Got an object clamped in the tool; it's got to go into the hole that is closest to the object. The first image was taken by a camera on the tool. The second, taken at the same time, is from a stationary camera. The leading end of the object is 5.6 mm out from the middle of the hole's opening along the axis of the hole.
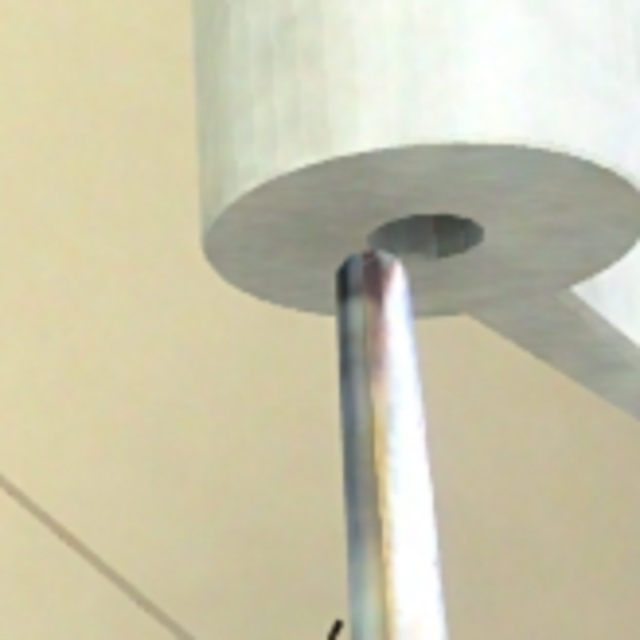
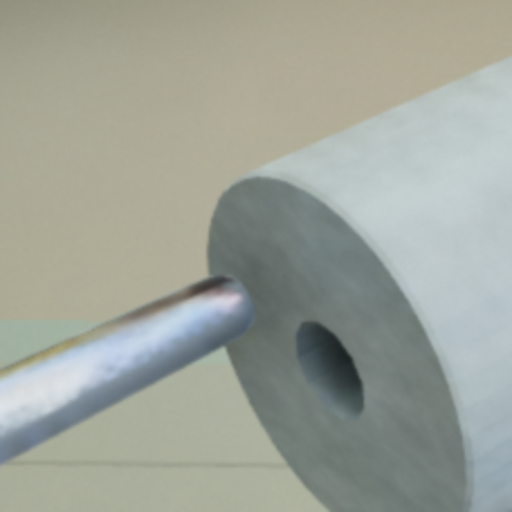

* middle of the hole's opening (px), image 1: [425, 237]
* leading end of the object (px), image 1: [369, 257]
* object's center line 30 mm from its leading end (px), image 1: [392, 562]
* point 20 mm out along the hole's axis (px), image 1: [441, 428]
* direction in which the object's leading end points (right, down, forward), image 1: [-0.04, -0.92, 0.39]
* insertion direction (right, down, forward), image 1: [-0.03, -0.92, 0.39]
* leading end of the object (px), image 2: [242, 297]
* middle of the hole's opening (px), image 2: [329, 371]
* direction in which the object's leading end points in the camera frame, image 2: [0.73, -0.42, 0.54]
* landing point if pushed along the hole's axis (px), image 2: [286, 276]
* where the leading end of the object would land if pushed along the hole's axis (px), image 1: [365, 203]
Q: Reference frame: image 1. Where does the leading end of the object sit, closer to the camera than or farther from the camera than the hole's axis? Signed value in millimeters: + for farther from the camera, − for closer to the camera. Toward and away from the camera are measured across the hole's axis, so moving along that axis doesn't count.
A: -9.4
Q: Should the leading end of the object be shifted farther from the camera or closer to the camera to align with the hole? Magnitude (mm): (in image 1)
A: farther, 9.4 mm
